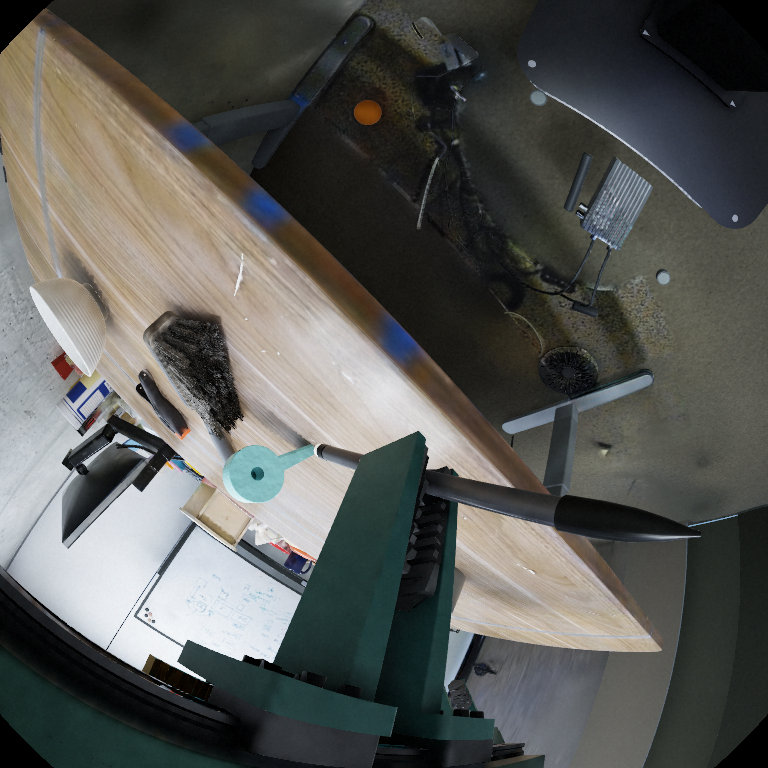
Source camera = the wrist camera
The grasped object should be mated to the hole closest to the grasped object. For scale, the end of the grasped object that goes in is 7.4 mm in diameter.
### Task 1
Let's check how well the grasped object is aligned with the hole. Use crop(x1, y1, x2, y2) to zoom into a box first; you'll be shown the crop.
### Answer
crop(210, 370, 370, 530)
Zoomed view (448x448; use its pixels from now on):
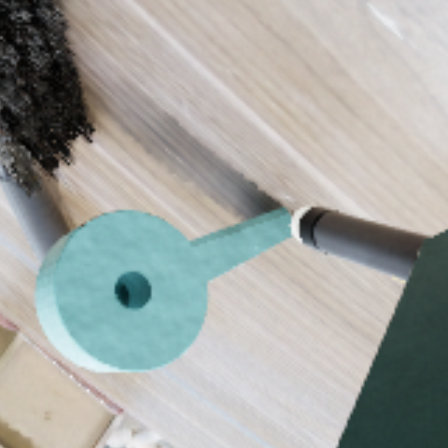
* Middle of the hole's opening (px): [133, 290]
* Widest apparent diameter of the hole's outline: 39 px
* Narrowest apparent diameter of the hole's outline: 36 px
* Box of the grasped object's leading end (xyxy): [288, 206, 321, 241]
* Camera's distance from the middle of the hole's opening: 28.0 cm
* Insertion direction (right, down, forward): [-0.59, 0.31, 0.75]
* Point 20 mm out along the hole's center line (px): [153, 284]
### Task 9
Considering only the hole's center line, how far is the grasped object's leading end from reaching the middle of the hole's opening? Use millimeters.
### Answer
Can't tell exactly at this size: about 94 to 123 mm. A closer look would help.
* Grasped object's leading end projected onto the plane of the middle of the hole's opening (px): [125, 283]
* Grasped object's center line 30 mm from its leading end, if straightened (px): [393, 193]
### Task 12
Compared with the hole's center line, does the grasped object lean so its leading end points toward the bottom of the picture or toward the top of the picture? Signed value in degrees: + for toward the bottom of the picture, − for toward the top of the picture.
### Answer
-16
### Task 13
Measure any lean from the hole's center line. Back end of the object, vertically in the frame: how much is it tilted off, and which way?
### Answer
16°, down
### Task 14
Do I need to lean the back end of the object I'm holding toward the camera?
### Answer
No.
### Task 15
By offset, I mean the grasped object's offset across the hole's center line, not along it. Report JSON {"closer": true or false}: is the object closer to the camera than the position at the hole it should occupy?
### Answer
{"closer": true}
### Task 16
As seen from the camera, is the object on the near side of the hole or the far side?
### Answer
near
